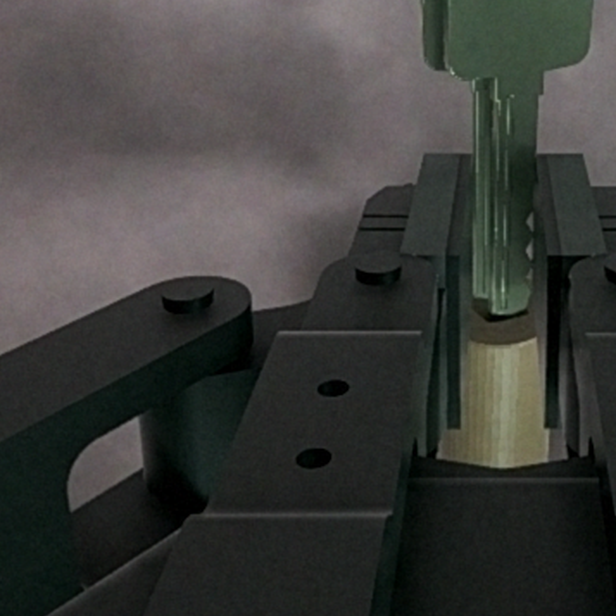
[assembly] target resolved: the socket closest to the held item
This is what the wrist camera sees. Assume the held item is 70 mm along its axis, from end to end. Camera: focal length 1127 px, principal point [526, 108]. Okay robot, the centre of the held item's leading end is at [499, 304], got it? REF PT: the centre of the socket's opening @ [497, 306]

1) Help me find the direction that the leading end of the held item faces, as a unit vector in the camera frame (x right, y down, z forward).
[-0.03, 0.88, 0.47]
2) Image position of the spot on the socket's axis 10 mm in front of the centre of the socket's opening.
[499, 255]
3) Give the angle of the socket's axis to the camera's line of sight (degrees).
52°
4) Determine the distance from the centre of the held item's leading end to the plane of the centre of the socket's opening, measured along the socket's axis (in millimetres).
7 mm
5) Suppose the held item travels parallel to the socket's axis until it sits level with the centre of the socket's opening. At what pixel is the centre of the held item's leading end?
[498, 340]
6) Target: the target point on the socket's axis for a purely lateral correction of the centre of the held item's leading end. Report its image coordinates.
[498, 271]
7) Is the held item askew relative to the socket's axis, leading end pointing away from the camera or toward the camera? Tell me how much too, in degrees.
Away, 1°
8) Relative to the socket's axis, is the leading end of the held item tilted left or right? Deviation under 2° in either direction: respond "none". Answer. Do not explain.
none
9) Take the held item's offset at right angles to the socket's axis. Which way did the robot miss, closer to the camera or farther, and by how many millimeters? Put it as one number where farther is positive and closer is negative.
-8 mm
